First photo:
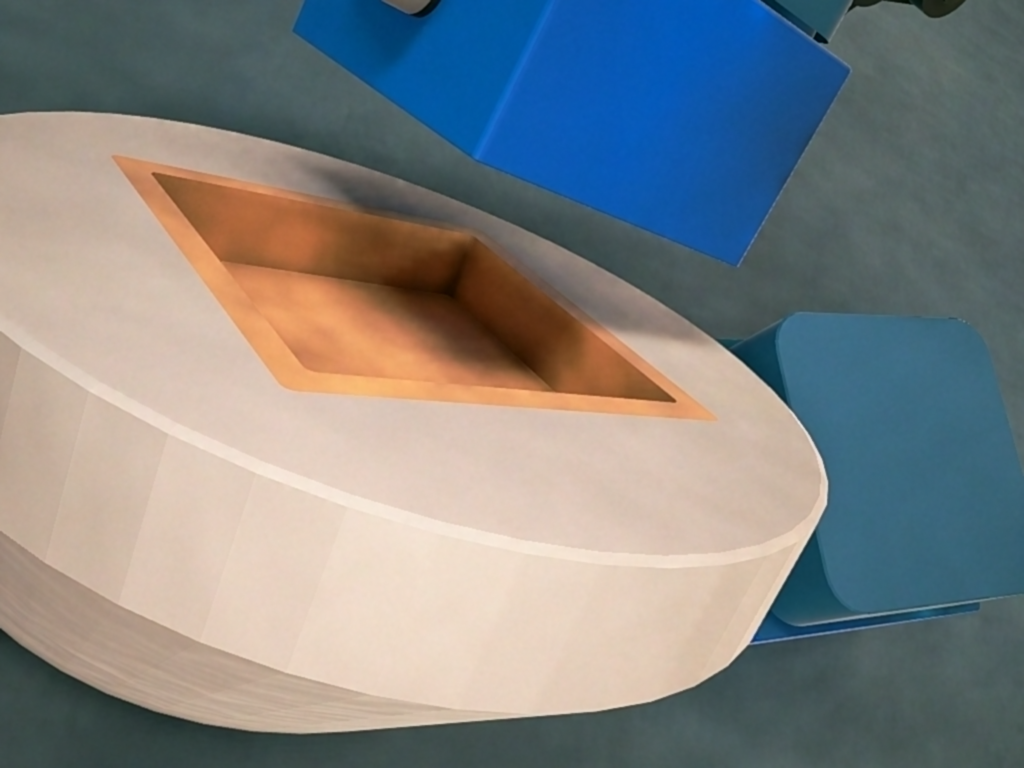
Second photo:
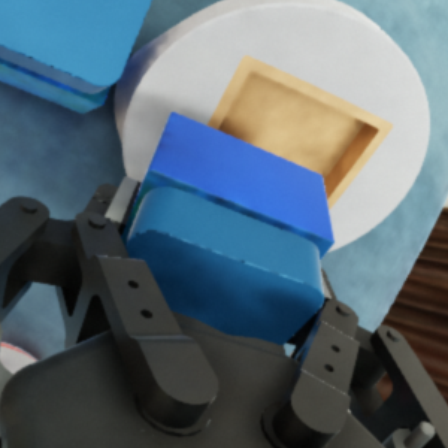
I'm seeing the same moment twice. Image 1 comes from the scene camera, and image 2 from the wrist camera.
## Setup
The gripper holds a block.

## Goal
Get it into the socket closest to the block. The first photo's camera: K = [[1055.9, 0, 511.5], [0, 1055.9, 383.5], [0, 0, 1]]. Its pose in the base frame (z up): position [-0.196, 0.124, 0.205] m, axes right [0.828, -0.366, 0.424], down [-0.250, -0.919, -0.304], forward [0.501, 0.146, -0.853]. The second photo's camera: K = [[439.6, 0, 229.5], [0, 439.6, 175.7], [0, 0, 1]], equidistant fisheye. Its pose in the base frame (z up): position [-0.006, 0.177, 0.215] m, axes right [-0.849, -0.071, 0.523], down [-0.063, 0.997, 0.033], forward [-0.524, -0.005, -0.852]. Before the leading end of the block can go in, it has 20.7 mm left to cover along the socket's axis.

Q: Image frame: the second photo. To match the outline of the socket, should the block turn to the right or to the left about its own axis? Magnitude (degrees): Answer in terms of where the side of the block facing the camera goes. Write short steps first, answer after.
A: Across its leading end, its midline runs from (144, 175) to (285, 230)
Matched to the socket, that would run from (144, 173) to (284, 231)
So it's rolled about 1° to the left
Final answer: Right, 1°
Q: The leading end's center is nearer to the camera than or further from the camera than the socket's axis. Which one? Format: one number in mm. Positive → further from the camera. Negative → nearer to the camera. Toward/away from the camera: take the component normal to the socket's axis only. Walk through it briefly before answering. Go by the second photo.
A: The second photo: leading end at (216, 204), socket at (282, 159)
The first photo: leading end at (514, 149), socket at (411, 285)
Let g be the gap along the axis, d the offset away from the second photo's camera, and s the offset to the right in the second photo
s ≈ -29.3 mm
In the second photo it looks 11.4 mm out along the axis: 0.6 g + 0.8 d + 0.1 s = 11.4
In the first photo it looks 28.2 mm out along the axis: 0.95 g + 0.11 d - 0.28 s = 28.2
Solving: g = 20.8 mm, d = 2.3 mm
Final answer: +2.3
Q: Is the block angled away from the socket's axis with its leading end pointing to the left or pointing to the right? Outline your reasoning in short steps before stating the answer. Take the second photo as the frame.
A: Leading end at (216, 204)
50 mm back along its center line: (203, 301)
If it were straight, that would be at (220, 306)
The difference has a component of 14.9 px to the left
At about 3.12 px/mm, that's 14.9 / 3.12 = 4.8 mm
Its rear end leans asin(4.8 / 50) = 6° that way, so its leading end points to the right
Final answer: Right
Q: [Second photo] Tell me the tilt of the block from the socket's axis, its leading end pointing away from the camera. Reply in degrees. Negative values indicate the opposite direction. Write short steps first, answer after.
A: Leading end at (216, 204)
50 mm back along its center line: (203, 301)
If it were straight, that would be at (220, 306)
The difference has a component of 6.0 px nearer to the camera
At about 1.85 px/mm, that's 6.0 / 1.85 = 3.2 mm
Its rear end leans asin(3.2 / 50) = 4° that way, so its leading end points further from the camera
Final answer: +4
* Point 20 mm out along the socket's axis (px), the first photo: (456, 163)
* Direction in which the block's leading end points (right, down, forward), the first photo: [-0.45, 0.85, 0.28]
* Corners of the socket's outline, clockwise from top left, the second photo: (250, 69), (380, 129), (305, 228), (186, 188)
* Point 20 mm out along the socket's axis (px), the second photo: (288, 188)
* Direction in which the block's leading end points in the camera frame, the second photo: [0.06, -0.57, 0.82]
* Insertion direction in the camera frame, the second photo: [-0.04, -0.61, 0.79]
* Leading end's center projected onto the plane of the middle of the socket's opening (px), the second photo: (216, 172)
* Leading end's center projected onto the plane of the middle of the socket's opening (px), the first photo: (472, 258)
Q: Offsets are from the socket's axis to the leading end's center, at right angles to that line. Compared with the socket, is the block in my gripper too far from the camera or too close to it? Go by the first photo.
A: It's too far from the camera.
